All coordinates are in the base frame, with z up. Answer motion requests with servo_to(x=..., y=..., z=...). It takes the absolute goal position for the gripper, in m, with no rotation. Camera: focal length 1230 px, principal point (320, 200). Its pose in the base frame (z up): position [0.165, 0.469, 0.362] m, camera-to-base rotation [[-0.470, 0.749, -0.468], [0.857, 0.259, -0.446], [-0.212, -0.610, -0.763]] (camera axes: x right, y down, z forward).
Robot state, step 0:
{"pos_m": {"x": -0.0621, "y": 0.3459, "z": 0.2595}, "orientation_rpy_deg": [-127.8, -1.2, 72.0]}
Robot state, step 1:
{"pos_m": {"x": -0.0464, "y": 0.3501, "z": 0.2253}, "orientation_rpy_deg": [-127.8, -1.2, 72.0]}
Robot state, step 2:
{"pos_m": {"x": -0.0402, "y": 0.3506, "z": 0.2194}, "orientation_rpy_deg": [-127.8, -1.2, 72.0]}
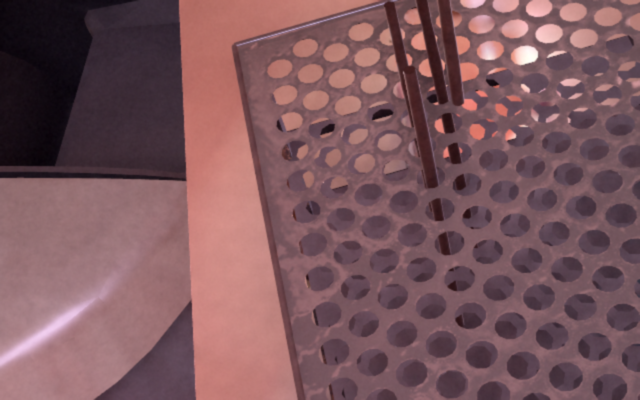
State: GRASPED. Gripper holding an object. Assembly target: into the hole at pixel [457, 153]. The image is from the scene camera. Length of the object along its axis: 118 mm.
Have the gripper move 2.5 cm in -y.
servo_to(x=-0.0402, y=0.3256, z=0.2194)
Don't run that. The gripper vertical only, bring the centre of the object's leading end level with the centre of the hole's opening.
servo_to(x=-0.0402, y=0.3506, z=0.1951)
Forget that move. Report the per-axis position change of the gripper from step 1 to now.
{"x": 0.0062, "y": 0.0005, "z": -0.0059}
